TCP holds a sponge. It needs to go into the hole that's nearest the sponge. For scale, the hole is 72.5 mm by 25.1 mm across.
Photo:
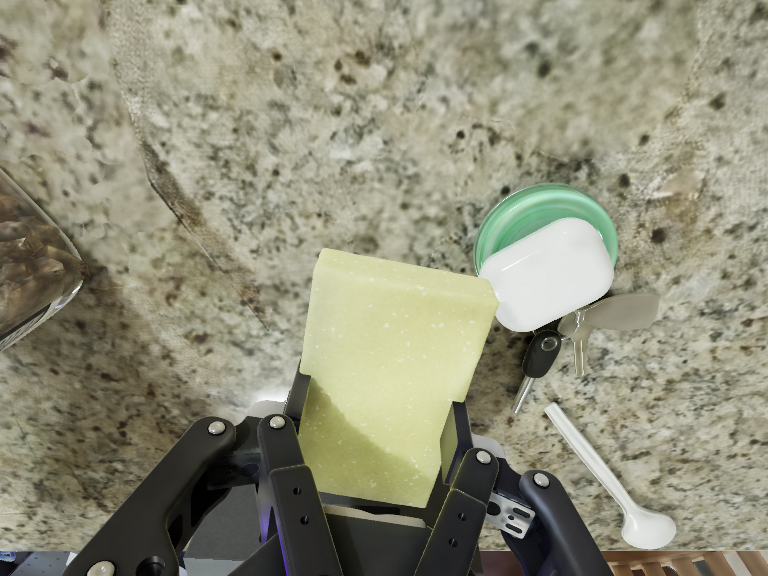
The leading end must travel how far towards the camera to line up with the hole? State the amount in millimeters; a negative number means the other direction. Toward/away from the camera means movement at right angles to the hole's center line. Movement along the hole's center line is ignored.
-5
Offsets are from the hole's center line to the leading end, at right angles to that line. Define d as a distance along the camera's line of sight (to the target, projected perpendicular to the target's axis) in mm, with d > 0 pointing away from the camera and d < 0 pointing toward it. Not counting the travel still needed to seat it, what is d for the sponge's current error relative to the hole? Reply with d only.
-5
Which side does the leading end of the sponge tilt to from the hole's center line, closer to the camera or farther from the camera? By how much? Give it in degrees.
2 deg farther
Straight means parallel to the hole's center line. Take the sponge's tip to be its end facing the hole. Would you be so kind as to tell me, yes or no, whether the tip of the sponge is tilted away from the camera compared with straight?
Yes
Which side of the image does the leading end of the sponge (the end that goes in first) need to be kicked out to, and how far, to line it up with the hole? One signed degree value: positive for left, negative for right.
-9°
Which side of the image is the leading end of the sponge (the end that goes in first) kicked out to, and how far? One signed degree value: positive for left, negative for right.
9°
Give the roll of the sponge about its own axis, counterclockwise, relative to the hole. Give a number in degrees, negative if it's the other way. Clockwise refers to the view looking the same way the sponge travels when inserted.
+1
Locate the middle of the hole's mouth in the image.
x=332, y=524
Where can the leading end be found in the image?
x=356, y=481
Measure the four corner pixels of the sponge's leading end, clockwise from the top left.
x=292, y=453, x=423, y=475, x=425, y=510, x=282, y=488
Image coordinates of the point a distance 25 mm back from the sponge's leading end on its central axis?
x=365, y=444
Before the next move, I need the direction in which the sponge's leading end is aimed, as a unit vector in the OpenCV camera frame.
[-0.19, 0.87, 0.44]
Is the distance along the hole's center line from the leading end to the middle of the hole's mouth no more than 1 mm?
No
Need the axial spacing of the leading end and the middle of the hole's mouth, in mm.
37
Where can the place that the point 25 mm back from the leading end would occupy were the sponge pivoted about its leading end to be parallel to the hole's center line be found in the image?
x=356, y=442
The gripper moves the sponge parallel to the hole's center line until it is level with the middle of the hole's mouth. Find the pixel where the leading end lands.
x=356, y=531
